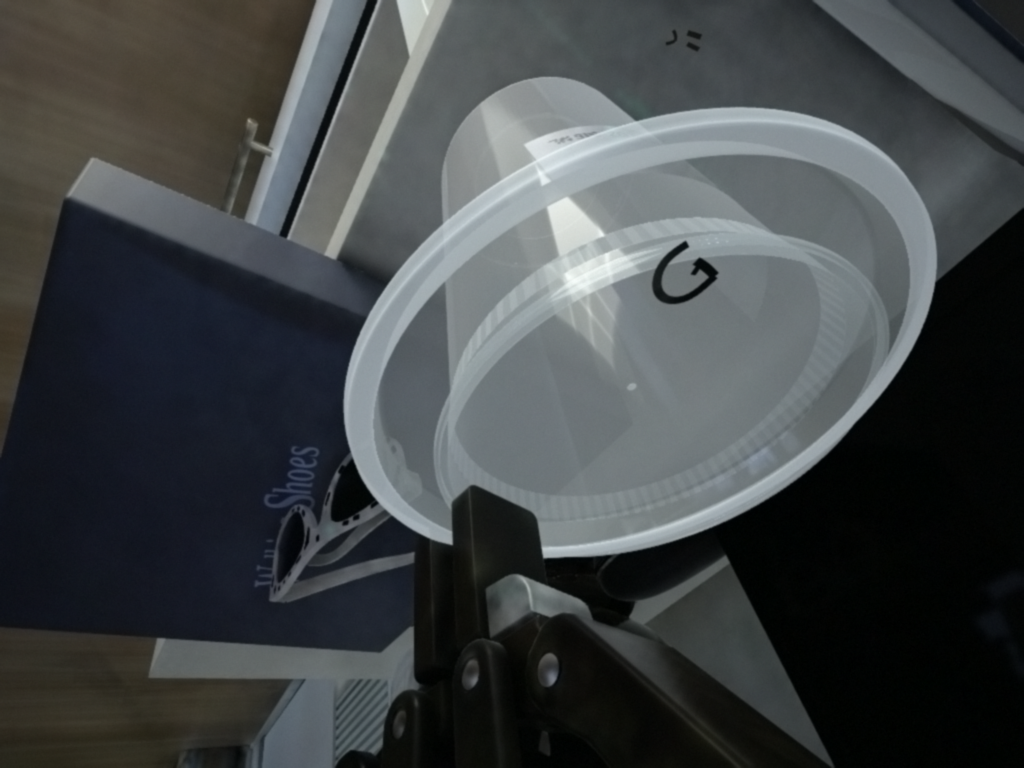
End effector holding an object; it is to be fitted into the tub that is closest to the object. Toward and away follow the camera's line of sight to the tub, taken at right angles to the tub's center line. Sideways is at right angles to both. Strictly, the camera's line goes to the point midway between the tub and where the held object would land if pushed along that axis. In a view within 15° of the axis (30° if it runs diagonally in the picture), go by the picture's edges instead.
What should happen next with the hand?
Shift the object 33.5 mm away from the viewer. Then push it straight in.
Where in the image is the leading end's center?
[631, 385]
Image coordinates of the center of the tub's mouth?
[660, 438]
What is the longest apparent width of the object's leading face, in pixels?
532 px
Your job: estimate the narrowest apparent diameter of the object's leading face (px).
338 px
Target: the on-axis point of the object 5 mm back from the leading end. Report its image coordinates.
[639, 402]
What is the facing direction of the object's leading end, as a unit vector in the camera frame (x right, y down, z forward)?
[-0.20, -0.71, 0.67]
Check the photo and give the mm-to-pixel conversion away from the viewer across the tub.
2.2
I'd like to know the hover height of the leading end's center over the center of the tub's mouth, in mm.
7.3 mm
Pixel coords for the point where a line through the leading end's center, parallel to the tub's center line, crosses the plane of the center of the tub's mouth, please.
[619, 361]
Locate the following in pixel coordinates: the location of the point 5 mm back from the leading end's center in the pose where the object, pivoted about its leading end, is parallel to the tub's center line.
[639, 402]
